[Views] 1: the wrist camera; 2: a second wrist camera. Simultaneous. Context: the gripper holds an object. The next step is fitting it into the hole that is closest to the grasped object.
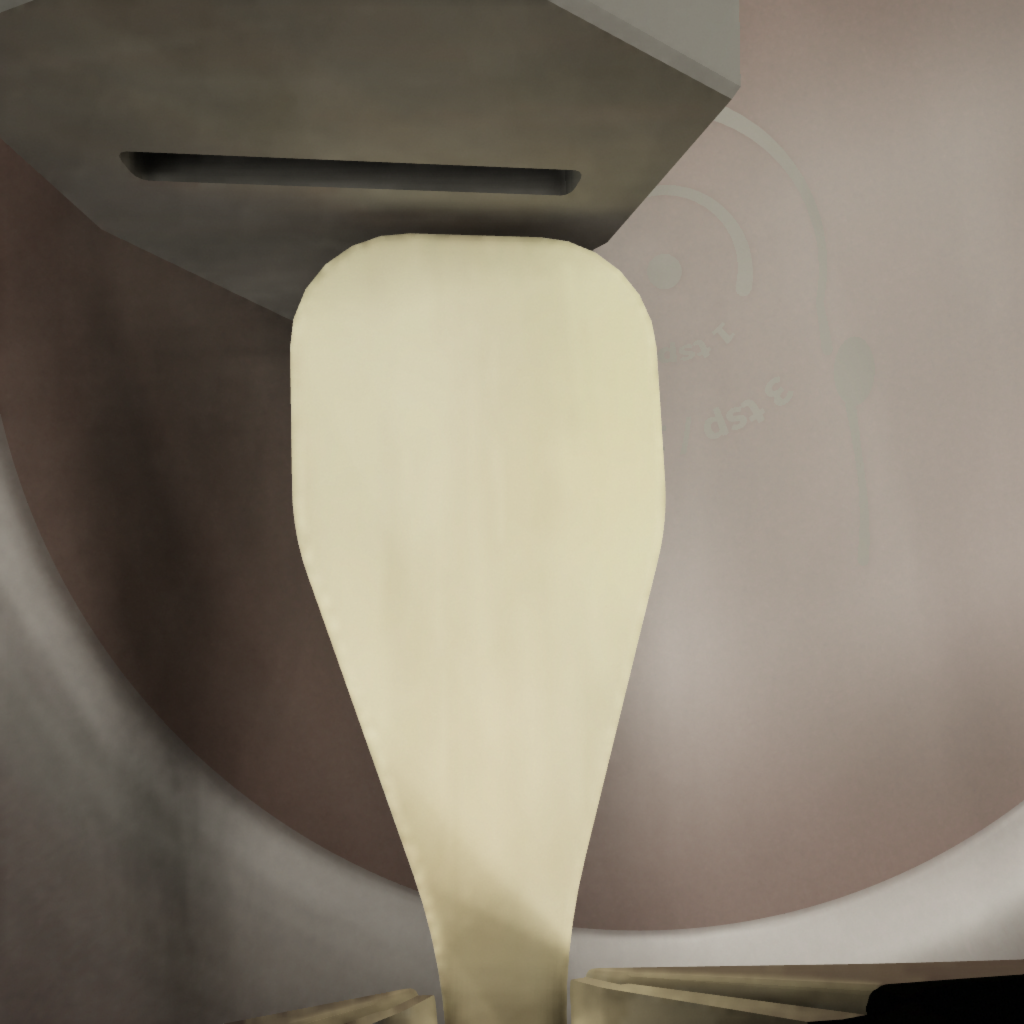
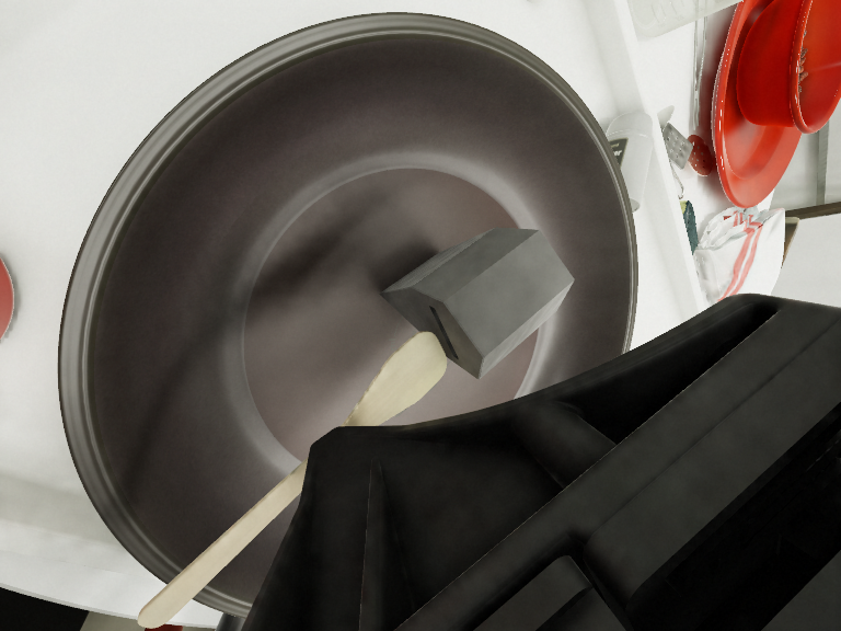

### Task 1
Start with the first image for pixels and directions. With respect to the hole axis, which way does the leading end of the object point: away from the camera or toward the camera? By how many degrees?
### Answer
7° away

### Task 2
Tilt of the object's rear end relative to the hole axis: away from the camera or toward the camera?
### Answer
Toward

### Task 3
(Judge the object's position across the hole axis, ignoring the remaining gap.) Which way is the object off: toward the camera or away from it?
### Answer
Away from the camera, 6.2 mm.

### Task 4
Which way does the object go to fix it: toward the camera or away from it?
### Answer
Toward the camera, 6.2 mm.

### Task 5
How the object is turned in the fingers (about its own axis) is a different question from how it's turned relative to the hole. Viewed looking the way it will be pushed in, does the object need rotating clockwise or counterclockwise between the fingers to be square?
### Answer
counterclockwise

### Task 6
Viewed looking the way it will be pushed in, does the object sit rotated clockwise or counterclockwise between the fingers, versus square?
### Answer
clockwise
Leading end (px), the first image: (475, 238)
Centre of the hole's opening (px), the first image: (362, 175)
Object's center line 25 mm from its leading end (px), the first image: (487, 557)
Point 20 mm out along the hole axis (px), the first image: (373, 466)
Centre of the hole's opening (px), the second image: (444, 334)
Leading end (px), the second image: (440, 345)
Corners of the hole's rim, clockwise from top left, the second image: (428, 305), (434, 308), (459, 360), (453, 356)
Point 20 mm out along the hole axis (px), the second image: (408, 362)
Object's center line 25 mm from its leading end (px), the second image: (400, 383)
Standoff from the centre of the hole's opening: 2.2 mm
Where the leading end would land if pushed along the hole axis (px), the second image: (444, 343)
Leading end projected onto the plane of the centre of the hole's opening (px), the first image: (474, 210)
